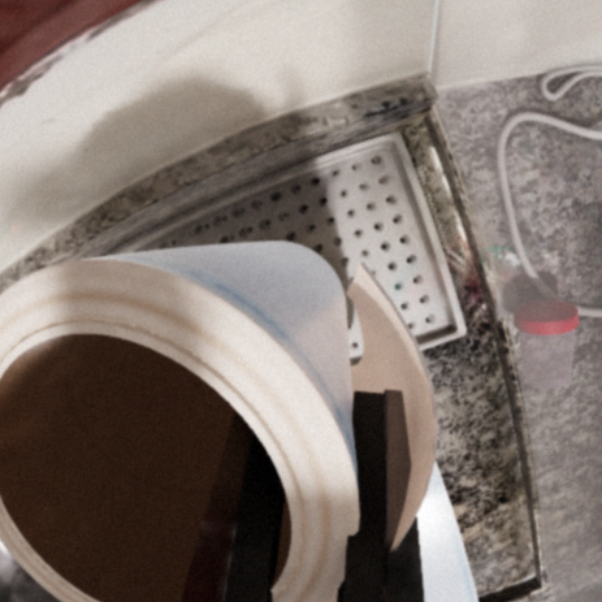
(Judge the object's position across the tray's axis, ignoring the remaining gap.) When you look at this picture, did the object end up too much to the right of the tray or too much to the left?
right
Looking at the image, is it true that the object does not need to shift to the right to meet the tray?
Yes
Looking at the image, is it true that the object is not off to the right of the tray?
No
